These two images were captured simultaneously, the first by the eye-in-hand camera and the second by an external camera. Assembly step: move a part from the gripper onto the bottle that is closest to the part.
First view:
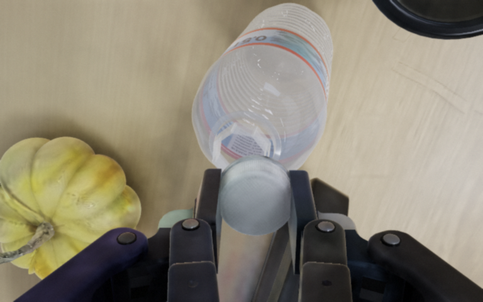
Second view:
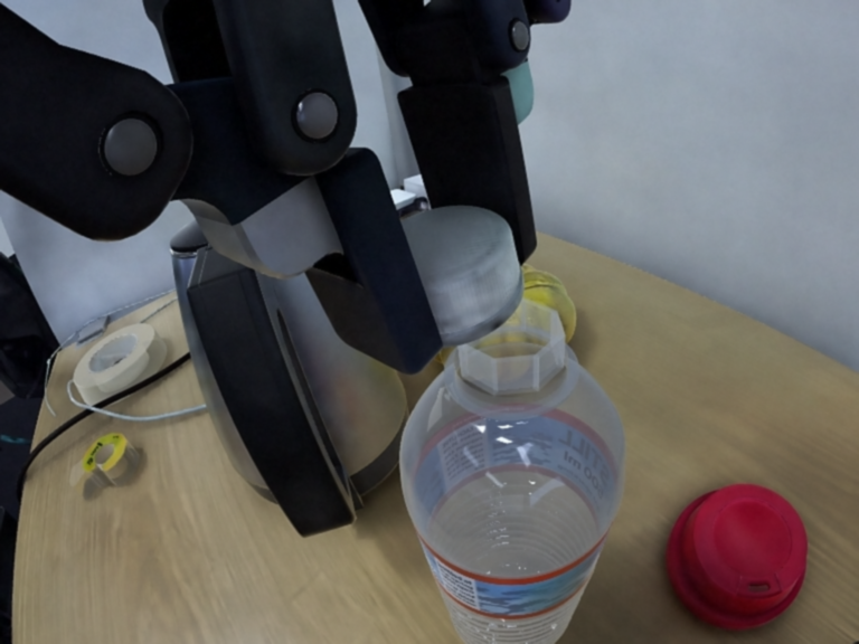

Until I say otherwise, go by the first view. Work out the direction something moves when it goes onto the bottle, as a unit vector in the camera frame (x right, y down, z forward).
[0.19, -0.42, 0.89]

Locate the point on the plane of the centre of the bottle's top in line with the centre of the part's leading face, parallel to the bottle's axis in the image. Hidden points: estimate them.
(259, 176)

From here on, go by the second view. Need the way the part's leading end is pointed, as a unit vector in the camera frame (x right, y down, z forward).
[0.26, 0.71, 0.65]

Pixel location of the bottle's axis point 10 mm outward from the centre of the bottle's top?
(507, 285)

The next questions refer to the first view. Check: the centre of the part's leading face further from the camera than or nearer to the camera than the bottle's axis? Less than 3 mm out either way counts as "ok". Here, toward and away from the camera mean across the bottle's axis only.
further

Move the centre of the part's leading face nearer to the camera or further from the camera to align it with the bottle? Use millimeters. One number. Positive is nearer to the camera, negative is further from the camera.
+4.8

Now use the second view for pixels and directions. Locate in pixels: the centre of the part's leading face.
(450, 294)

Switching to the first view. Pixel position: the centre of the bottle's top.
(239, 157)

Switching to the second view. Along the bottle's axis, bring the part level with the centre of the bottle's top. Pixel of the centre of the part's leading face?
(456, 336)

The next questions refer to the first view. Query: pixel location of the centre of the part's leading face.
(255, 188)

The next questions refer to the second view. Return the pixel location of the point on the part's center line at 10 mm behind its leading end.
(437, 252)

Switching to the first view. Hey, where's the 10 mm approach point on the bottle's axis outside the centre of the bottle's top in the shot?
(234, 168)

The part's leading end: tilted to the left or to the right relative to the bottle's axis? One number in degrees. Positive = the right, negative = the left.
-9.7

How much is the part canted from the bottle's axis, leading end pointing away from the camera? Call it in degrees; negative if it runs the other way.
+3.7

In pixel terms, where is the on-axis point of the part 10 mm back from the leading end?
(255, 201)

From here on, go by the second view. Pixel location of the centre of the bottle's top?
(509, 327)

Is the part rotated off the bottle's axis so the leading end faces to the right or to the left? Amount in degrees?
6.3 degrees right

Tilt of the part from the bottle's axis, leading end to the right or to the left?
right

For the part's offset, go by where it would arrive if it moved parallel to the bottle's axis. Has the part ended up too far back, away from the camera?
No

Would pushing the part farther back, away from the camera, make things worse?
No

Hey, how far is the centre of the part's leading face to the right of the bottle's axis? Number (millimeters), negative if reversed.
-11.3

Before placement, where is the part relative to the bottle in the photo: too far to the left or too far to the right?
It's too far to the left.
